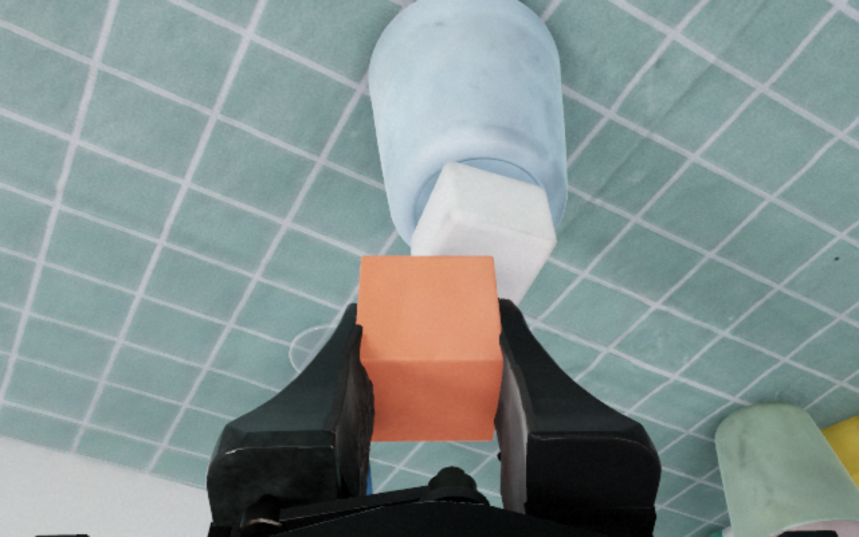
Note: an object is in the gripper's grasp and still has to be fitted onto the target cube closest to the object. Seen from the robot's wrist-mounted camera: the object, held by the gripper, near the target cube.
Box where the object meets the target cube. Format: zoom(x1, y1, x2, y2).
zoom(170, 80, 570, 480)
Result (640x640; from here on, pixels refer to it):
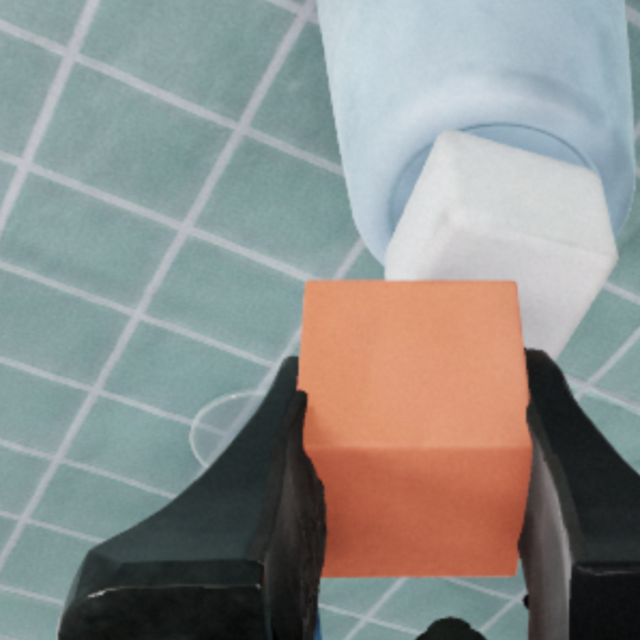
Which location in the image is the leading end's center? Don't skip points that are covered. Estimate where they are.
(409, 350)
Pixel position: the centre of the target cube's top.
(499, 305)
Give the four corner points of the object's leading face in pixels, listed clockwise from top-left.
(304, 277), (517, 277), (502, 414), (314, 414)
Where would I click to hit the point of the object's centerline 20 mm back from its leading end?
(411, 440)
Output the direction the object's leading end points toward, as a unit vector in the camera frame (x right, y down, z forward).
[-0.01, -0.71, 0.71]
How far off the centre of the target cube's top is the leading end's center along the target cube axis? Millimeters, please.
10.8 mm
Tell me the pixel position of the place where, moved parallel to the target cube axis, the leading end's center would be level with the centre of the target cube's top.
(408, 307)
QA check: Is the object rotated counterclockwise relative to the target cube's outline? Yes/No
Yes
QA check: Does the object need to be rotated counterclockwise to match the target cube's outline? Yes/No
No
